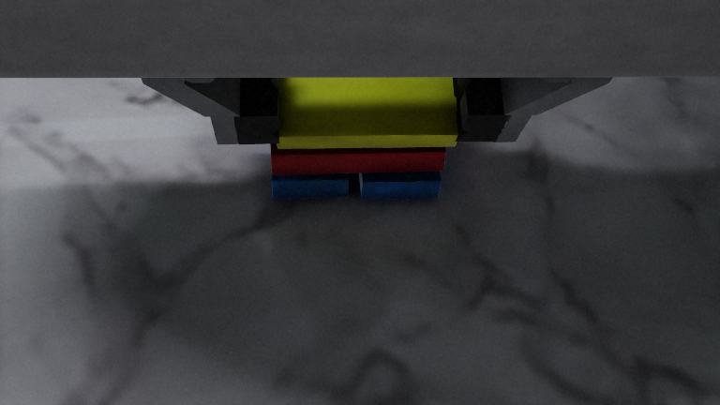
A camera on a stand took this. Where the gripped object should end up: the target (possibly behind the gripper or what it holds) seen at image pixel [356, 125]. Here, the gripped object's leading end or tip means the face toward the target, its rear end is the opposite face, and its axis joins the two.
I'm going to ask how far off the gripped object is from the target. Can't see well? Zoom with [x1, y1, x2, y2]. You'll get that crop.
[160, 0, 510, 350]
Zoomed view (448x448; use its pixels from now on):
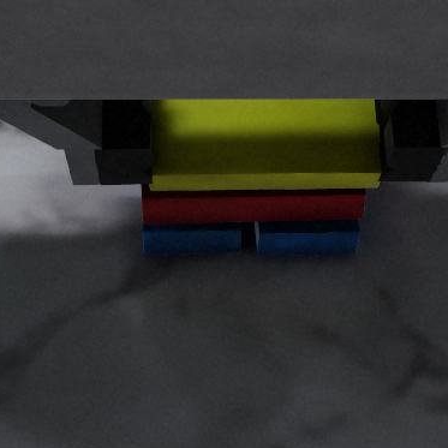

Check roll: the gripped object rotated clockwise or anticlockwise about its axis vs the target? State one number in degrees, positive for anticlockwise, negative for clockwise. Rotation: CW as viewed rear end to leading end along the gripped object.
-1
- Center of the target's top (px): (251, 160)
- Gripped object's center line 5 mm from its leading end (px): (264, 131)
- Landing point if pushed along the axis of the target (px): (260, 162)

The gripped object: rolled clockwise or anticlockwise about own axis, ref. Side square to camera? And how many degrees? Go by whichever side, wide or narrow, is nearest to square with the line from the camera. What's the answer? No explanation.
11° anticlockwise
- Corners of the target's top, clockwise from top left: (139, 127), (354, 125), (369, 195), (140, 199)

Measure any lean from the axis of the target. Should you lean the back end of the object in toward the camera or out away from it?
away
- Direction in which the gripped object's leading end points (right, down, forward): [-0.07, 0.36, 0.93]

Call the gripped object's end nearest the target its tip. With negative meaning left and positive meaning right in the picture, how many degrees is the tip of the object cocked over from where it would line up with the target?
-2°
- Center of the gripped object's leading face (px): (262, 144)
